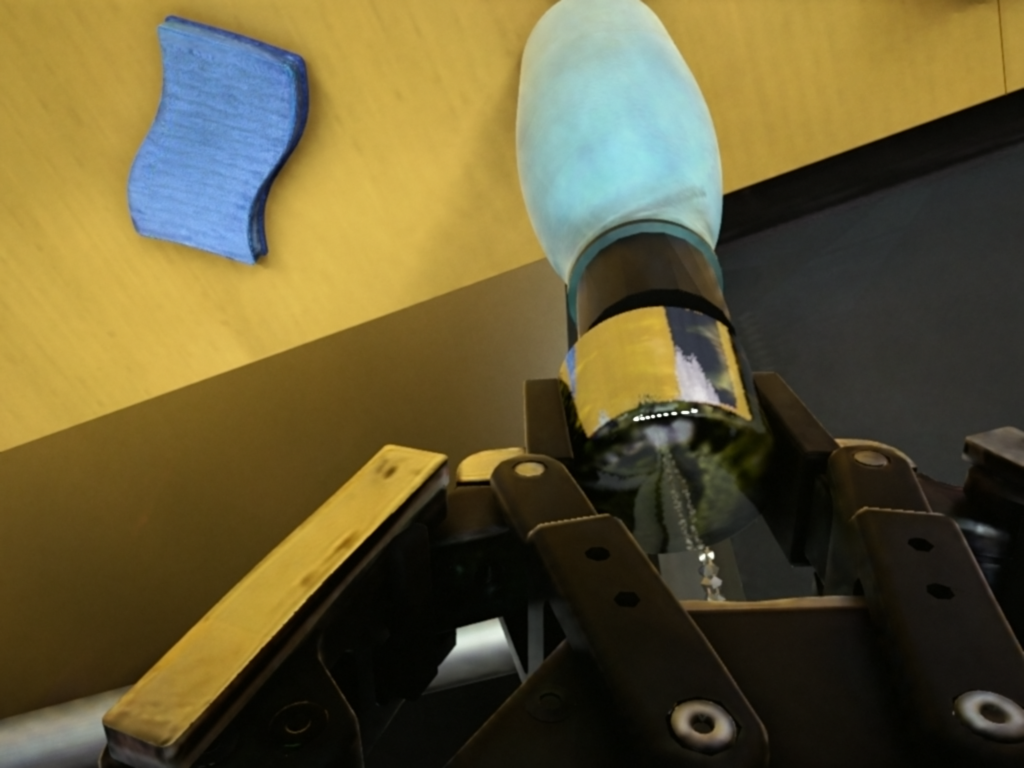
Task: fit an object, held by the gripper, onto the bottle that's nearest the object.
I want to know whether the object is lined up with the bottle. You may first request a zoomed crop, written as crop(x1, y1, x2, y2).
crop(480, 170, 830, 520)
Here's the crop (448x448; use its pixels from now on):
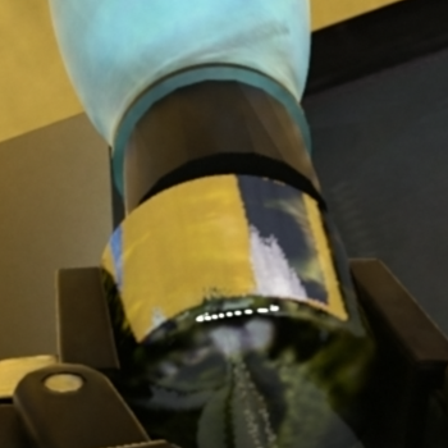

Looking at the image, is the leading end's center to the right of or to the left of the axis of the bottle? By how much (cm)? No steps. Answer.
Left, 0.2 cm

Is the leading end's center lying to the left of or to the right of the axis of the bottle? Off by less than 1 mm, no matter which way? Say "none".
Left

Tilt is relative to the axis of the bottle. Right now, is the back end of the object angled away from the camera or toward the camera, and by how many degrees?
Away from the camera, 7 degrees

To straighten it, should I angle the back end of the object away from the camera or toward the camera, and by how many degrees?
Toward the camera, 7 degrees

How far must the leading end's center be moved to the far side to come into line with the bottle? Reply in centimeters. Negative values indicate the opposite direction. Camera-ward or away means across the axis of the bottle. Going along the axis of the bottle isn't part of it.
0.0
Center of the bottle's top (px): (228, 241)
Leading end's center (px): (219, 272)
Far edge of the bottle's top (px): (244, 321)
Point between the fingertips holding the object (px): (216, 315)
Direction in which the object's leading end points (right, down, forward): [0.01, -0.65, 0.76]
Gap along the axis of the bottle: 0.8 cm
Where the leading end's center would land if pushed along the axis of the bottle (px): (214, 245)
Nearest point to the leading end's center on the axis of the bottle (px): (234, 268)
